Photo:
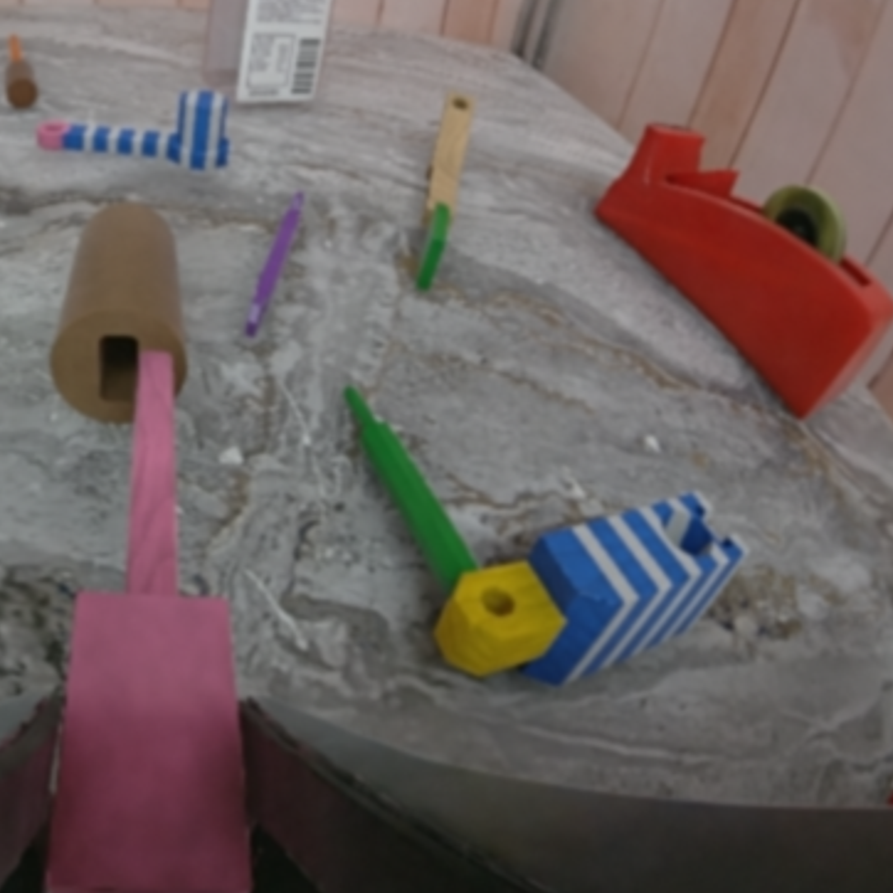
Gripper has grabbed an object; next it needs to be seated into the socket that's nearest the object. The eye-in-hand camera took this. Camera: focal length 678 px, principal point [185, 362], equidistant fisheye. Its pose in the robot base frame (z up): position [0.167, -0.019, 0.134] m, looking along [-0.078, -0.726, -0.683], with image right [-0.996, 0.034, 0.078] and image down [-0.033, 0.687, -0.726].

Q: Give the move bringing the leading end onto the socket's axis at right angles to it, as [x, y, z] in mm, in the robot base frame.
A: [6.7, 0.0, 0.2]
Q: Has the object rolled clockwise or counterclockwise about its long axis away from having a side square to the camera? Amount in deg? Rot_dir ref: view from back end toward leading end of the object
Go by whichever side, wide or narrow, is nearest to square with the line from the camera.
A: clockwise, 2°
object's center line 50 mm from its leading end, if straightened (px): [159, 584]
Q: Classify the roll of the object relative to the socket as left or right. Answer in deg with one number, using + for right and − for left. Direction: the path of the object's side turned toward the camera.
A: 2
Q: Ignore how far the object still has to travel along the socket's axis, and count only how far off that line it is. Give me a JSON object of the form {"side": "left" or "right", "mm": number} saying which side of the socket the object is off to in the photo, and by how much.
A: {"side": "right", "mm": 6.7}
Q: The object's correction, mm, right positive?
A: -6.7 mm
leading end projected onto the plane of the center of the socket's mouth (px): [154, 371]
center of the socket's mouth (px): [118, 369]
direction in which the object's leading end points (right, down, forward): [-0.02, -0.51, 0.86]
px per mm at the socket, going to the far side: 4.6
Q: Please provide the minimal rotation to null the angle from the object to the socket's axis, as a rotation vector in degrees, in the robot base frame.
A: [-1, 0, 2]
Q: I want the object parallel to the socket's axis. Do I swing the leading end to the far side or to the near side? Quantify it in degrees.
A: near side, 1°
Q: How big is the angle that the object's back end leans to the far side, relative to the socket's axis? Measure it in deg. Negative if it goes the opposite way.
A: -1
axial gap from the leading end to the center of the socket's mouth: 0.3 mm
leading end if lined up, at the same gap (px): [118, 370]
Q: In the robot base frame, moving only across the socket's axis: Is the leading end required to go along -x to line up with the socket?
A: no
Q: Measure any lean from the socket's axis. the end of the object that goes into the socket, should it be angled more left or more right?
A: left
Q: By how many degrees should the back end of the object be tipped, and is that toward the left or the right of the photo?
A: 2°, toward the right.
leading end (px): [154, 372]
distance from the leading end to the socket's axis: 6.7 mm
